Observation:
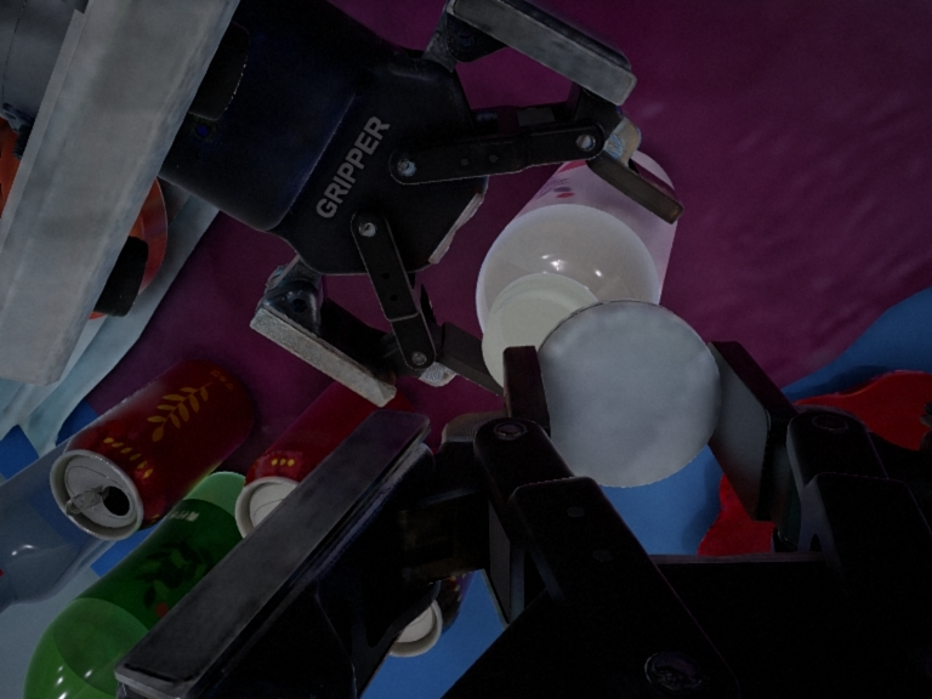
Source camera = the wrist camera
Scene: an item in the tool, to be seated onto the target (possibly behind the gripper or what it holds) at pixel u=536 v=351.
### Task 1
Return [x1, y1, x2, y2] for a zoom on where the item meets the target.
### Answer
[350, 50, 910, 610]
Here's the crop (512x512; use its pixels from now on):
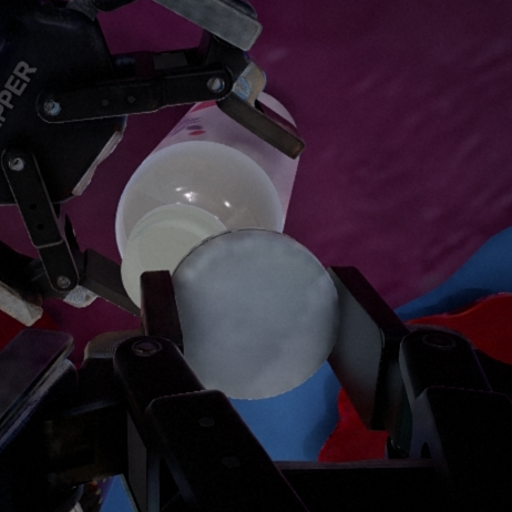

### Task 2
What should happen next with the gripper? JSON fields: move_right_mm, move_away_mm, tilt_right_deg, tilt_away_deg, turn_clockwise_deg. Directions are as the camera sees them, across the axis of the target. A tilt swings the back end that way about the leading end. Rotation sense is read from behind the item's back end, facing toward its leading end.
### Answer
{"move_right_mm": -22.4, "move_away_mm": 30.3, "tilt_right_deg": -11, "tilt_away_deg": 11, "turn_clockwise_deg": 0}

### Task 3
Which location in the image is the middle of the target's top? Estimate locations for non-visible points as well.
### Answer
(171, 275)

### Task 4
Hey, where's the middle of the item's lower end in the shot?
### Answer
(245, 306)

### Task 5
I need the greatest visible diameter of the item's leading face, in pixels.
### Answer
167

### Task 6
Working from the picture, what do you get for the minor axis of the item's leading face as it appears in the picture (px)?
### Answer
153

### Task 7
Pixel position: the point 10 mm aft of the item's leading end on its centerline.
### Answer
(252, 321)

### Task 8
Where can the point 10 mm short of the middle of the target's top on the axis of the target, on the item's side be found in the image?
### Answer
(165, 288)

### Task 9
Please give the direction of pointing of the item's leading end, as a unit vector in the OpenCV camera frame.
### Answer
[0.04, -0.30, 0.95]

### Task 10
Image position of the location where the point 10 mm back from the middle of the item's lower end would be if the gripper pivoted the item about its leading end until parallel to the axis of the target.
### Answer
(240, 325)

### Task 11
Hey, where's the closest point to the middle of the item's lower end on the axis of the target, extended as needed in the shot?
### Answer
(124, 370)

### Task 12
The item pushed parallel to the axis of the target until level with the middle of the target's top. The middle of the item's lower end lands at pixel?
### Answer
(266, 219)

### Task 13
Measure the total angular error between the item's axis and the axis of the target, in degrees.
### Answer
16
